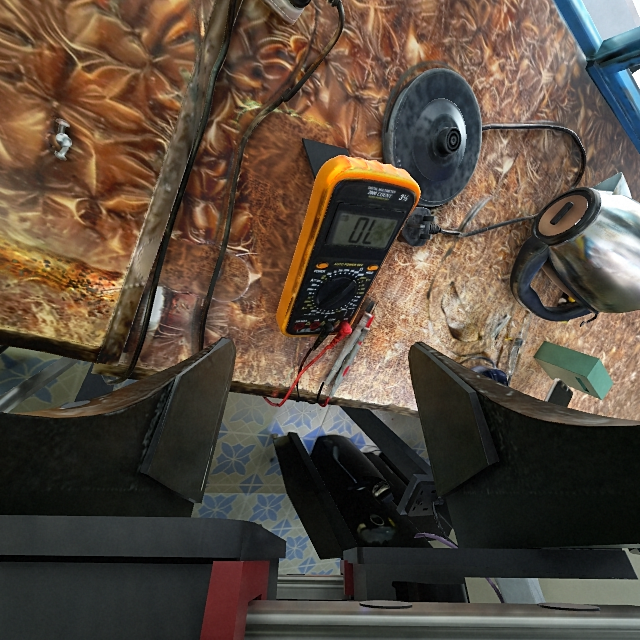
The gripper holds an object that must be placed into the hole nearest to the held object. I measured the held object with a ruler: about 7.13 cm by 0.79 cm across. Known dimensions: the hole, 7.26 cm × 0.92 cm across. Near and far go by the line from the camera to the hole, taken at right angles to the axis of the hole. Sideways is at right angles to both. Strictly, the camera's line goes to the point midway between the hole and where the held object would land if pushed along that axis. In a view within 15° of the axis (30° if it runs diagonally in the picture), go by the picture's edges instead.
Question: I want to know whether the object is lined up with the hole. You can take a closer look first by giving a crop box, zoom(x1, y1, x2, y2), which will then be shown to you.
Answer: zoom(530, 310, 630, 410)
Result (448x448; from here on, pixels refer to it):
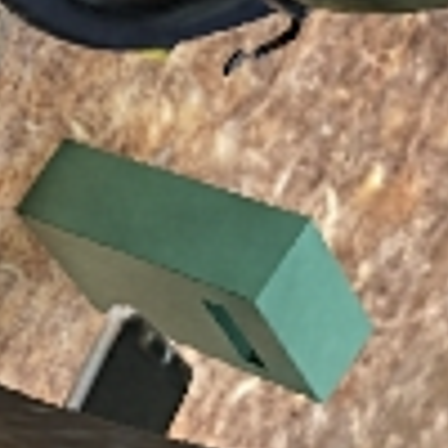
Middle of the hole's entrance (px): (234,335)
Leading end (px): (157,335)
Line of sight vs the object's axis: 74.4°
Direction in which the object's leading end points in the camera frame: [0.52, -0.85, 0.11]
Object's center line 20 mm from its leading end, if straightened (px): (131,372)
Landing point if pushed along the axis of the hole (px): (180,300)
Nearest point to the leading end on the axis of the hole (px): (211,370)

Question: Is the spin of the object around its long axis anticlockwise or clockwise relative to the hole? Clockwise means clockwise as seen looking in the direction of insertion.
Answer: Anticlockwise

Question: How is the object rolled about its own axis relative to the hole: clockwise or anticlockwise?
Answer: Anticlockwise

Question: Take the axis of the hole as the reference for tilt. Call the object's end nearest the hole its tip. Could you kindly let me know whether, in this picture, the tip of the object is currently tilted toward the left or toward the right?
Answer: The tip is tilted toward the left.

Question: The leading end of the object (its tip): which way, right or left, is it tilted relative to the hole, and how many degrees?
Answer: Left, 6.0°

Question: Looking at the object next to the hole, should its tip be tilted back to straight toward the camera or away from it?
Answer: Its tip should be tilted back toward the camera.

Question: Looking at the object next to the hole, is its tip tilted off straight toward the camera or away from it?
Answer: Its tip is tilted off away from the camera.
